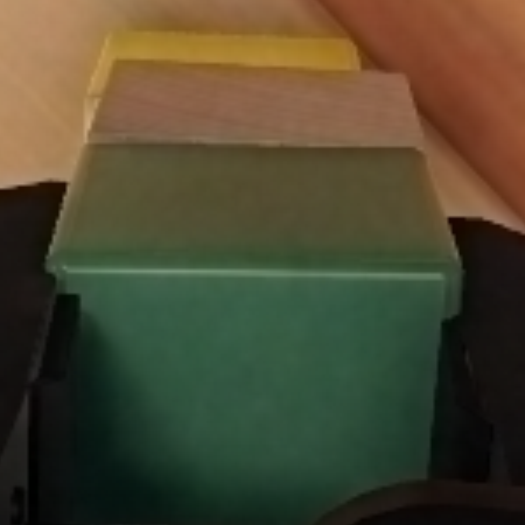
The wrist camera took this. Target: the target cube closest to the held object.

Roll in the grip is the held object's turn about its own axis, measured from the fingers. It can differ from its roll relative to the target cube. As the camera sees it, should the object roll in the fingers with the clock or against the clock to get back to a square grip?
with the clock
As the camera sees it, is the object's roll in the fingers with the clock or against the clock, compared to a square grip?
against the clock
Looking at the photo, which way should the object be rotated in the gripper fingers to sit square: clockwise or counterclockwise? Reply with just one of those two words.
clockwise
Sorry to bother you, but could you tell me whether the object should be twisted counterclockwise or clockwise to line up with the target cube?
Clockwise
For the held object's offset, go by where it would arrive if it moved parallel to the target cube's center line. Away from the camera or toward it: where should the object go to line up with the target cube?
Away from it
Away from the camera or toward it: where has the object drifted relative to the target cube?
Toward it
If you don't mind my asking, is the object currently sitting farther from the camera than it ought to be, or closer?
closer
